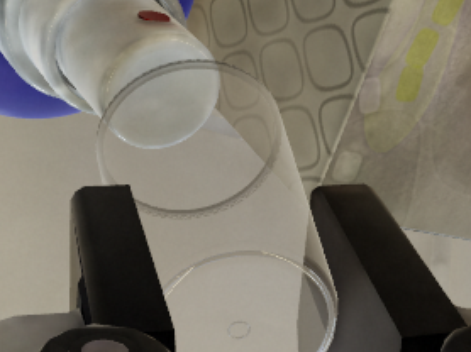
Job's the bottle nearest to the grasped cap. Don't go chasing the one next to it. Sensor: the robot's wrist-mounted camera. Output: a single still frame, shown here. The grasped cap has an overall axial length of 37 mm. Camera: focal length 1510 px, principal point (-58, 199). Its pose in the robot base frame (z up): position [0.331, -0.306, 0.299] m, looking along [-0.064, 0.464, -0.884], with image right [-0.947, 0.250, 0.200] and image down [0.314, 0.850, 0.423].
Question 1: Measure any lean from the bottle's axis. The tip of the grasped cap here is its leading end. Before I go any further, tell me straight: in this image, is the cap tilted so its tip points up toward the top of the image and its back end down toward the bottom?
Yes
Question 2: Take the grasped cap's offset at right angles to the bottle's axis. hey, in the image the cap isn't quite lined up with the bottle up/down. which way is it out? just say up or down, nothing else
down
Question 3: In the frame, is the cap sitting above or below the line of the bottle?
Below
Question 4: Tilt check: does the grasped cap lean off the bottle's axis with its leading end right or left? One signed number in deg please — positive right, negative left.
+10.9
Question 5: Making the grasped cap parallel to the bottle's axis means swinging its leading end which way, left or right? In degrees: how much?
Left, 10.9 deg
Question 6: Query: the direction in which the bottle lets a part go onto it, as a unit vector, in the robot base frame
[0.00, 0.00, -1.00]
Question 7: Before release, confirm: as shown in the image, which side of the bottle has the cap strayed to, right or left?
Right
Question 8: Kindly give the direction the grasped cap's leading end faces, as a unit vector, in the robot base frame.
[-0.22, -0.10, -0.97]
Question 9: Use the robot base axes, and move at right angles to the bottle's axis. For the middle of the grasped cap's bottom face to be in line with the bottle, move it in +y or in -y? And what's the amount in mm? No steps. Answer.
-y, 3.1 mm
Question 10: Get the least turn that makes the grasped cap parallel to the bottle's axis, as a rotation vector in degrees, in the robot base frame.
[6, -13, 0]
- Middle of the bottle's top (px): (162, 94)
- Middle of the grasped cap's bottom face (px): (188, 140)
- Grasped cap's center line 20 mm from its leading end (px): (213, 234)
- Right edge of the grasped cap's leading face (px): (280, 142)
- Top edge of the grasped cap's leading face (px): (197, 58)
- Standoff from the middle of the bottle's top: 8.2 mm
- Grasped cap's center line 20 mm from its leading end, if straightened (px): (249, 209)
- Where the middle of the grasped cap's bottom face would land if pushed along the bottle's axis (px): (166, 115)
